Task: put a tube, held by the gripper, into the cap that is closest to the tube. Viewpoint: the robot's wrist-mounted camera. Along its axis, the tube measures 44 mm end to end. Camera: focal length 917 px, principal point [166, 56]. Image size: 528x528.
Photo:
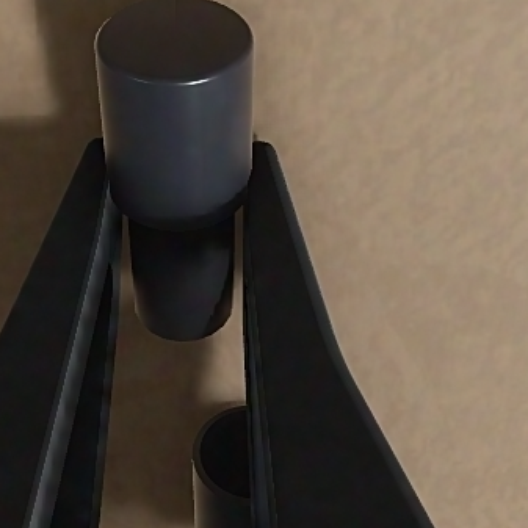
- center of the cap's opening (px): [252, 452]
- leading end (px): [183, 300]
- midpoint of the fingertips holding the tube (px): [182, 161]
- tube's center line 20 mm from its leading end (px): [180, 192]
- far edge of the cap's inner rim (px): [250, 409]
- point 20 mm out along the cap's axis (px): [252, 348]
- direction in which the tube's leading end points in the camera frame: [0.04, 0.82, 0.57]
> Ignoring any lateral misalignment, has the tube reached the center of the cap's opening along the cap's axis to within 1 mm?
no
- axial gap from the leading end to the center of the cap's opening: 25.1 mm
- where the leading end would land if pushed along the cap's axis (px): [189, 431]
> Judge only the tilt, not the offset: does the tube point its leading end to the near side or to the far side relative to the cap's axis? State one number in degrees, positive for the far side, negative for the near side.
+8
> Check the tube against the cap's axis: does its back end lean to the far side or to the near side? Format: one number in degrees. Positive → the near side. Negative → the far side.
+8
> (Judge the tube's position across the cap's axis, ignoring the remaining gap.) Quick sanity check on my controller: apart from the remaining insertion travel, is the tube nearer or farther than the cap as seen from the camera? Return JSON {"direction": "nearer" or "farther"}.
{"direction": "farther"}
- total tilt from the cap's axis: 8°
